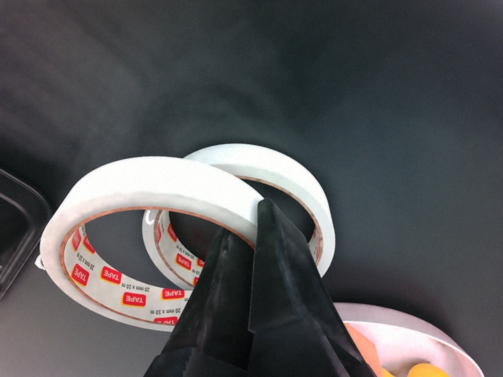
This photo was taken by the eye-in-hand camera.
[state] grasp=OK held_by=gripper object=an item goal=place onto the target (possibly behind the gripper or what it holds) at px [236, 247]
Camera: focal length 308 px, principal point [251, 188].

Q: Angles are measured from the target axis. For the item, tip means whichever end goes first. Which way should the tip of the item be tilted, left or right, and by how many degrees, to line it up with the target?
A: Right, 5.7 degrees
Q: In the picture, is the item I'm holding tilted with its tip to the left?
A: Yes
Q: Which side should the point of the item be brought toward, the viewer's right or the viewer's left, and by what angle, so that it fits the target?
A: The viewer's right, 5.7°
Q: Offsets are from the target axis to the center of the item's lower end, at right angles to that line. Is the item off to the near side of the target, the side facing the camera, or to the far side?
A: near
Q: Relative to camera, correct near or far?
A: Far
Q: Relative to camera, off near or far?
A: Near
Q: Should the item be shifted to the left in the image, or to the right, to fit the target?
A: It should be shifted to the right.
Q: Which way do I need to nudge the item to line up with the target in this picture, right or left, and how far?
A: Right, 27 mm
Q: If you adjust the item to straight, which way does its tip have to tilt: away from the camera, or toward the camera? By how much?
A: Away from the camera, 5.9 degrees
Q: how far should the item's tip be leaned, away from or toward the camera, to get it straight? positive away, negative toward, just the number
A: +5.9°
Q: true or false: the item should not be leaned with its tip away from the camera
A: false
